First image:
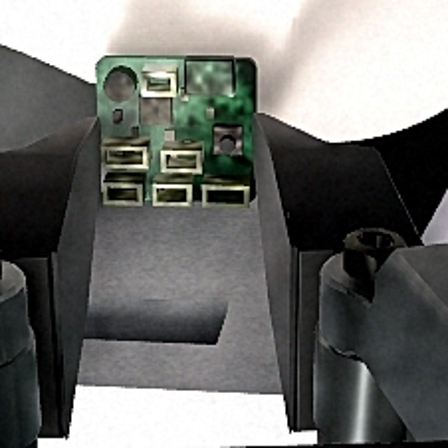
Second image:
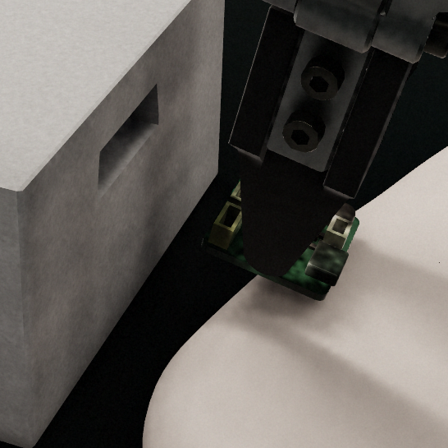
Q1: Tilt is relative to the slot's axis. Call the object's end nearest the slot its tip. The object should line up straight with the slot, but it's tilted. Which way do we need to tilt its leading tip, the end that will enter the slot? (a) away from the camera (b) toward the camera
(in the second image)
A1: a

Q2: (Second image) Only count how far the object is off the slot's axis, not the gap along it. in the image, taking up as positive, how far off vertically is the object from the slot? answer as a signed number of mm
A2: -6 mm

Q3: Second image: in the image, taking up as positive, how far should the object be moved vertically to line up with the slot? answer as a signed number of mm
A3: +6 mm

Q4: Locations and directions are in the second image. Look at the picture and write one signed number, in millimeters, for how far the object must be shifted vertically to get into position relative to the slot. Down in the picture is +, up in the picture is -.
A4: -6 mm

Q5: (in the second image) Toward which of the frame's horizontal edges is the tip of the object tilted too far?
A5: Toward the top edge

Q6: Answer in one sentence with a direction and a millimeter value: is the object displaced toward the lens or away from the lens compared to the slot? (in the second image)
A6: It is displaced 4 mm toward the lens.
